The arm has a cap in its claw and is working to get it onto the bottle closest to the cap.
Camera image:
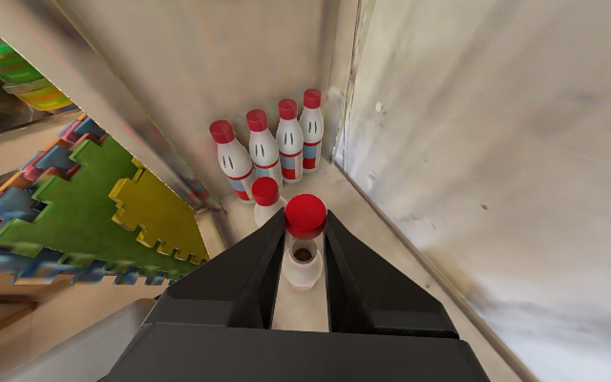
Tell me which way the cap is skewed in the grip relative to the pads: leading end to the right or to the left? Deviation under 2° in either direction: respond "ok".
ok

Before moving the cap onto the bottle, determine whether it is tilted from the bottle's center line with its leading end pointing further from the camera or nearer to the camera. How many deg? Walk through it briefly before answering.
Leading end at [305, 220]
10 mm back along its center line: [305, 214]
If it were straight, that would be at [305, 213]
The difference has a component of 0.2 px nearer to the camera
At about 1.59 px/mm, that's 0.2 / 1.59 = 0.1 mm
Its top leans asin(0.1 / 10) = 1° that way, so its leading end points further from the camera
Answer: Further, 1°

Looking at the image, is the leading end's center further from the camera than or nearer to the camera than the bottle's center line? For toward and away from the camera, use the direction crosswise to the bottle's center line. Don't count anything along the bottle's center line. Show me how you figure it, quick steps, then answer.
Leading end at [305, 220], bottle at [303, 249]
Gap along the axis ≈ 32.8 mm
Pushed straight on, it lands at [304, 237]
Its miss has a component of 12.3 px further from the camera
Scale that way ≈ 1.31 px/mm
Offset = 12.3 / 1.31 = 9.4 mm
Answer: Further
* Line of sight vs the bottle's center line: 14°
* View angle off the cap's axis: 22°
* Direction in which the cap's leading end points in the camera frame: [-0.03, 0.51, 0.86]
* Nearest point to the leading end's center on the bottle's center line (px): [304, 235]
